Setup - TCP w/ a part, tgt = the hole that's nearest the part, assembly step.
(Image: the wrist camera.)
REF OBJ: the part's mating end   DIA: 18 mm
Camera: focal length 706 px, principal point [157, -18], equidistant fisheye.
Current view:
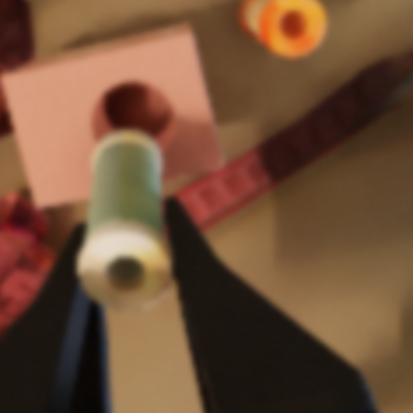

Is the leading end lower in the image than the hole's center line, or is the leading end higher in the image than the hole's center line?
lower
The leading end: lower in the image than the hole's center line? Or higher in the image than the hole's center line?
lower
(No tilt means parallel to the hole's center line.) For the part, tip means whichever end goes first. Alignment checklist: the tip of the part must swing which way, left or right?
right
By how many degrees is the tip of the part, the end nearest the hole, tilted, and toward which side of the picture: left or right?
3° to the left
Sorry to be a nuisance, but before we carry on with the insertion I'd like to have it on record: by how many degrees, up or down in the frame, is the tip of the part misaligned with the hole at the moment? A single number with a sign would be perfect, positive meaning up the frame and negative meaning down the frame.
+9°
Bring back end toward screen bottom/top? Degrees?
Toward screen top, 9°
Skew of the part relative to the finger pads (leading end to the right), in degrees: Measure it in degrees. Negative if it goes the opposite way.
1
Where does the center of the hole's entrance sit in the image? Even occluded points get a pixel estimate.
[133, 123]
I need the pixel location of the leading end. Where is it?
[127, 160]
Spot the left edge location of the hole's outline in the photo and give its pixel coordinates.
[91, 122]
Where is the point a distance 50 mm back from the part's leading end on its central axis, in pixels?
[125, 256]
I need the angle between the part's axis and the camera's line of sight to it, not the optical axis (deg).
22°
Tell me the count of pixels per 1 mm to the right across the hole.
3.6
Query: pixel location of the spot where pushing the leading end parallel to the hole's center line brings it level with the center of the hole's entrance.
[130, 149]
